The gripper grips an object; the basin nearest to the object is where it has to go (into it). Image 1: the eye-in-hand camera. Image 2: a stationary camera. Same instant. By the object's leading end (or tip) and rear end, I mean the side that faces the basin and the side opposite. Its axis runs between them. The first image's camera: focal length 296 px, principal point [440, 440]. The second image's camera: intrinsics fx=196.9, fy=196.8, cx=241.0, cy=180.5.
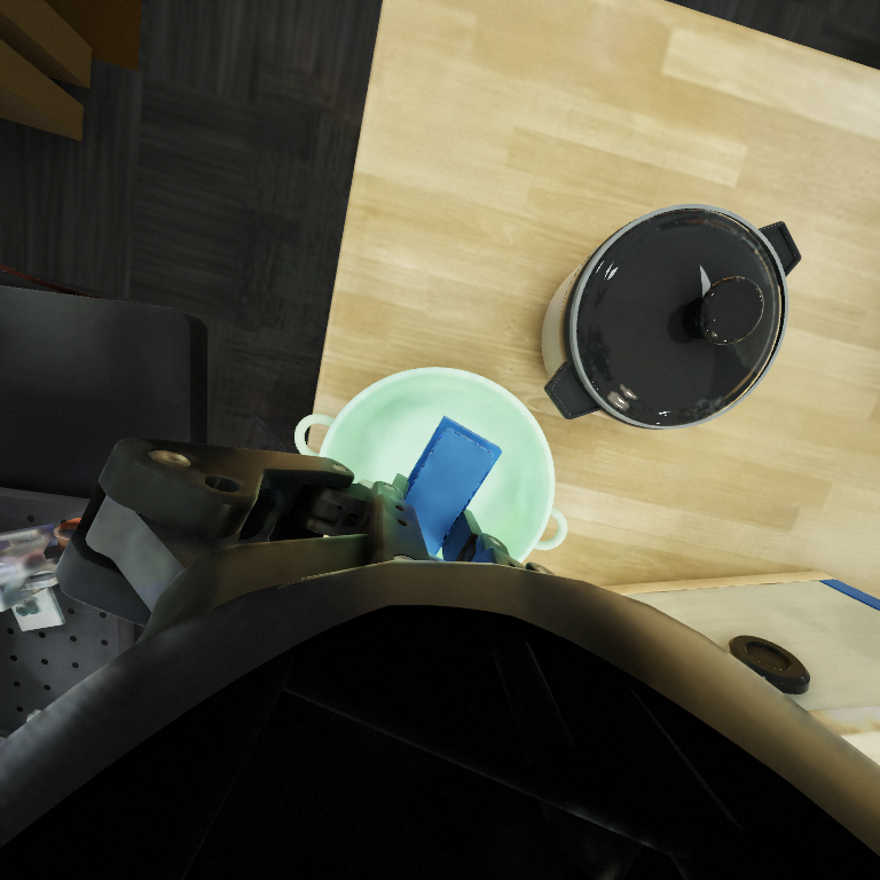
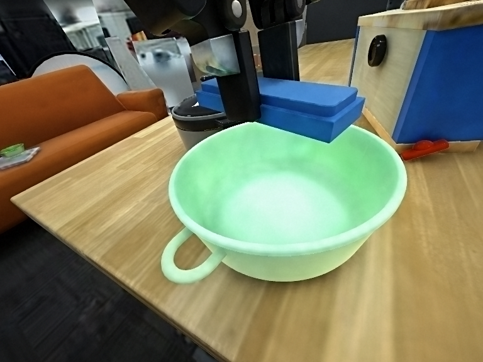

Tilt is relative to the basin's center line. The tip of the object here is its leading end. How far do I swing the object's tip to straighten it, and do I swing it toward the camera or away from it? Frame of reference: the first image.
3°, away from the camera

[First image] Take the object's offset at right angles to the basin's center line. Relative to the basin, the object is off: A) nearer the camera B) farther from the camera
A

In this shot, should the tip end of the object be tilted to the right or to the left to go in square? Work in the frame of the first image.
It should be tilted to the left.

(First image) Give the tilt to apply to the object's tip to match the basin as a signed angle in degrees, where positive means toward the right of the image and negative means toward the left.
-2°

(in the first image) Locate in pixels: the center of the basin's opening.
[435, 490]

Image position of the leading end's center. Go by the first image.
[424, 508]

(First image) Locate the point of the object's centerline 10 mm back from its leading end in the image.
[423, 517]

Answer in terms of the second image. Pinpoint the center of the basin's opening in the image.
[273, 156]

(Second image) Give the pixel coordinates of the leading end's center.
[265, 110]

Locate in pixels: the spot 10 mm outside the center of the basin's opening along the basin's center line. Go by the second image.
[272, 144]

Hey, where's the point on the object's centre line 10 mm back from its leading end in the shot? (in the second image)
[264, 93]

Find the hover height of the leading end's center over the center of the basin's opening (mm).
35.9 mm

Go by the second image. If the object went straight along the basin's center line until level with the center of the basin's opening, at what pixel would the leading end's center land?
[269, 160]

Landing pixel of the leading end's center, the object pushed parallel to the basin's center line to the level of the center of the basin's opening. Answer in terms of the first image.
[426, 487]
